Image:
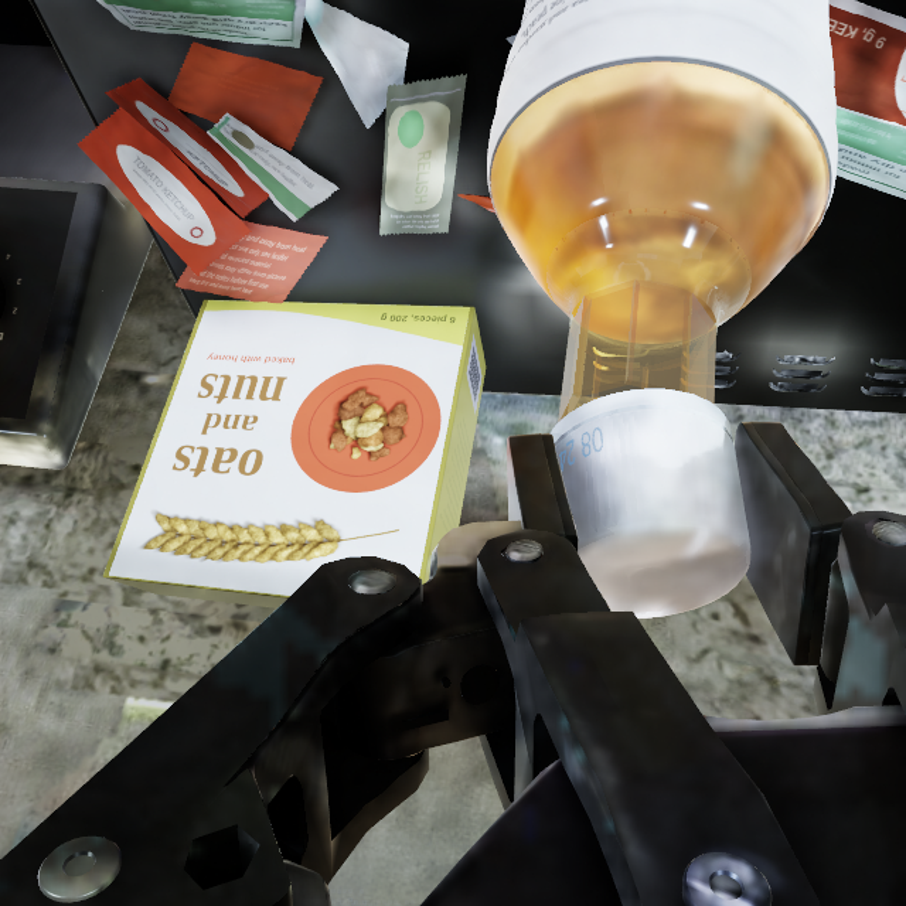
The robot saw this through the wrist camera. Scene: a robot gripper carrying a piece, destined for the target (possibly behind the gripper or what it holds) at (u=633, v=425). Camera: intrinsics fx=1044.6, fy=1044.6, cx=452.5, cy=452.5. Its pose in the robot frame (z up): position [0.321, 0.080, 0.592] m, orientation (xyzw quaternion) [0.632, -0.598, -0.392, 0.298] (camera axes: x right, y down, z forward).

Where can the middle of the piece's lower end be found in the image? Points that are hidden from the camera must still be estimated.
(636, 447)

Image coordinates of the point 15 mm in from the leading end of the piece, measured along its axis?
(646, 524)

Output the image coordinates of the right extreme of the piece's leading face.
(731, 441)

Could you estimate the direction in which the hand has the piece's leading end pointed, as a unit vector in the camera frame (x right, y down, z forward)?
[-0.01, -0.81, 0.59]

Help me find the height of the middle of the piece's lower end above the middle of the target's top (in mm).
4.3

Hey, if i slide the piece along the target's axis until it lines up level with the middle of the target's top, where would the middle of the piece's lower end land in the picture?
(637, 425)

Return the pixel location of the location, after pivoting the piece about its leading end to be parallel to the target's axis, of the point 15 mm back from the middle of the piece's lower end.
(631, 527)

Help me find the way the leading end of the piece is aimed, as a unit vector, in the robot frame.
[-0.08, 0.15, -0.99]

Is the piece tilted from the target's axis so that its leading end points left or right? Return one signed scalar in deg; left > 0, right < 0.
8.8

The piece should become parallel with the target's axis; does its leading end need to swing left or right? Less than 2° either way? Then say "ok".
Right

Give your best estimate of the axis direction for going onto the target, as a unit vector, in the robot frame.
[0.00, 0.00, -1.00]

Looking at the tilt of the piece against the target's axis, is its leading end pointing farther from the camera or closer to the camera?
Farther

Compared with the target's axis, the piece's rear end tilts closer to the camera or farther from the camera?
Closer
